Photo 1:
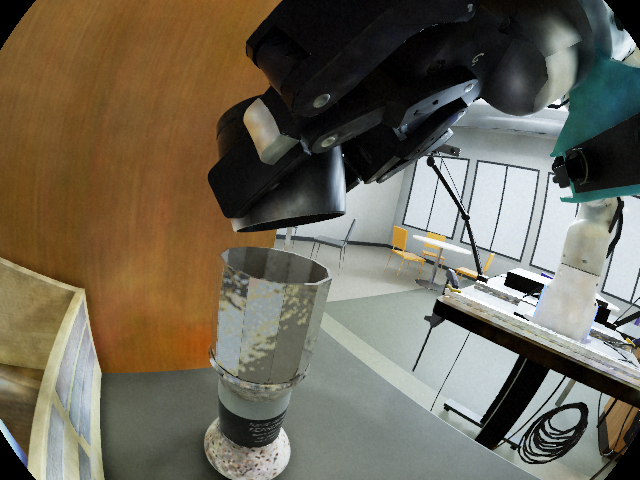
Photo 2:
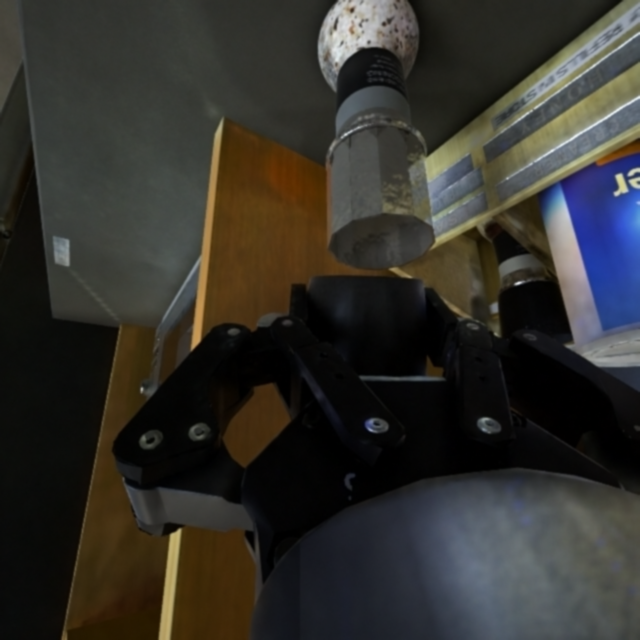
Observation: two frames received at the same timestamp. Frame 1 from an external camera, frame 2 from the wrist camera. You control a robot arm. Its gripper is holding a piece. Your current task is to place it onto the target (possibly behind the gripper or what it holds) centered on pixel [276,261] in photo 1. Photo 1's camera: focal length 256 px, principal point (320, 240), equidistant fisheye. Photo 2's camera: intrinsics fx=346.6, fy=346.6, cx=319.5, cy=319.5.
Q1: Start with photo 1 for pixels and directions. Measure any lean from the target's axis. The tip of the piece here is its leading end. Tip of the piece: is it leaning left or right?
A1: Right.
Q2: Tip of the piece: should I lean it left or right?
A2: Left.
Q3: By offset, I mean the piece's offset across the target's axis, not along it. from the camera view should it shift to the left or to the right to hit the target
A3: to the left
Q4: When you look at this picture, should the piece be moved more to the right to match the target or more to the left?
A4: left
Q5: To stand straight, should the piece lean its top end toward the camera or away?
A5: toward
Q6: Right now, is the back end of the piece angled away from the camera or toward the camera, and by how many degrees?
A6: Away from the camera, 13 degrees
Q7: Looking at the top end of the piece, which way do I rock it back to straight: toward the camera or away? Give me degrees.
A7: Toward the camera, 13°
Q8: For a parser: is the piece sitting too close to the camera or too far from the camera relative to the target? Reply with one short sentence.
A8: It is too far from the camera.
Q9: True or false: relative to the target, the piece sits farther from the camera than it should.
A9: True
